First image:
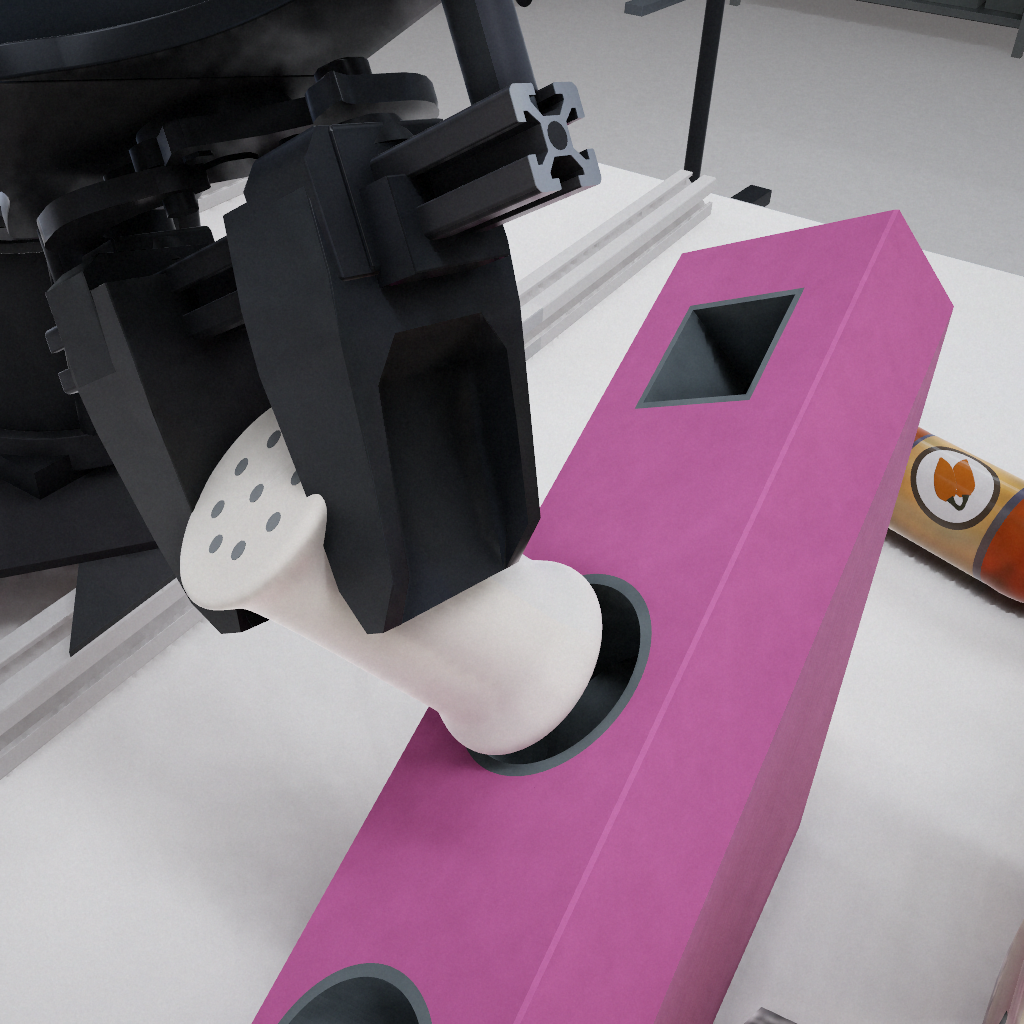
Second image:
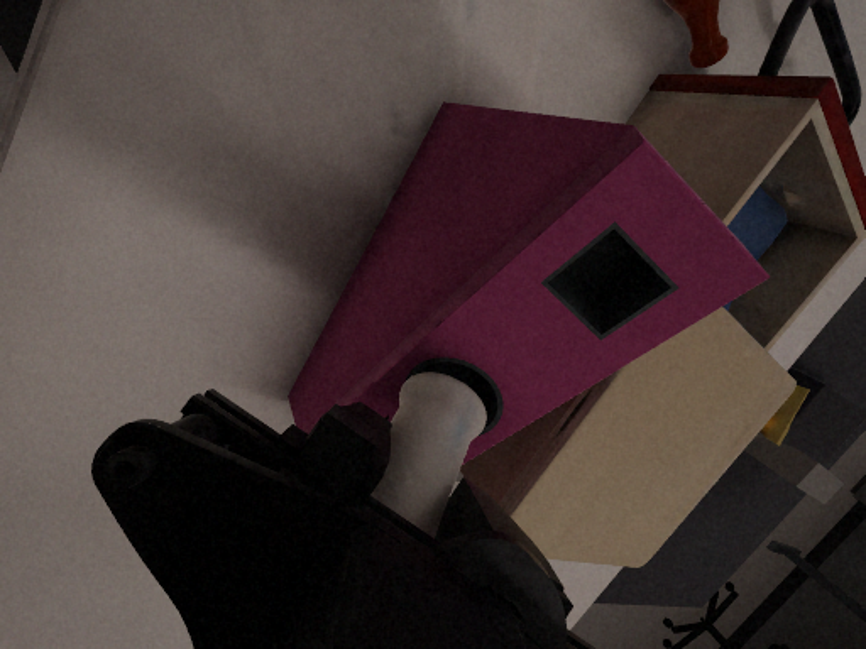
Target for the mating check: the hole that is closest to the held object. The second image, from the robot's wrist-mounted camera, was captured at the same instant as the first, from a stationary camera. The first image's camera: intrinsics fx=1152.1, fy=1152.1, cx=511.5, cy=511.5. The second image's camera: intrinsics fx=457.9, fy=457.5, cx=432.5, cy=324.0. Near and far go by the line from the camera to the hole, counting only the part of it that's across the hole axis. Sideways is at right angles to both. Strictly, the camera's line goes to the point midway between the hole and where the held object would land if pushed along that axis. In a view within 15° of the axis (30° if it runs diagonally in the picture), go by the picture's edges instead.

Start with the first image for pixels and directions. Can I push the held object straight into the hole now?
Not yet. Swing the held object's rear end 7.6° toward the top of the picture and 3.7° further from the camera, pivoting on its leading end. Move the held object 2 mm toward the top of the picture and 1 mm nearer to the camera. Then push it straight in.
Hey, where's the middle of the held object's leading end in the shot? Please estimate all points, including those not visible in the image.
[522, 658]
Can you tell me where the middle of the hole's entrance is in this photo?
[551, 670]
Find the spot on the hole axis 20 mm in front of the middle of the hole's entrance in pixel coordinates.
[466, 592]
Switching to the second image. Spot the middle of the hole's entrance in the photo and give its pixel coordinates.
[452, 399]
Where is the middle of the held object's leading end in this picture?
[443, 405]
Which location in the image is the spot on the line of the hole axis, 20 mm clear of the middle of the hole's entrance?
[436, 441]
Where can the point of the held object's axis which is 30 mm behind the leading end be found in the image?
[407, 481]
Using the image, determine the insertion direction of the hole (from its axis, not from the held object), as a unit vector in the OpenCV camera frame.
[0.27, -0.49, 0.83]
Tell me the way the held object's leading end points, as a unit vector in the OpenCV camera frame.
[0.35, -0.58, 0.74]
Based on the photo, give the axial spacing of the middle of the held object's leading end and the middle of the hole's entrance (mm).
4 mm
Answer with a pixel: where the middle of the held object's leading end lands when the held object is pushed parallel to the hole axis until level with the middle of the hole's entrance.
[446, 397]
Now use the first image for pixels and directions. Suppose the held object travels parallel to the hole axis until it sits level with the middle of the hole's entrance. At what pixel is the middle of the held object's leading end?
[539, 674]
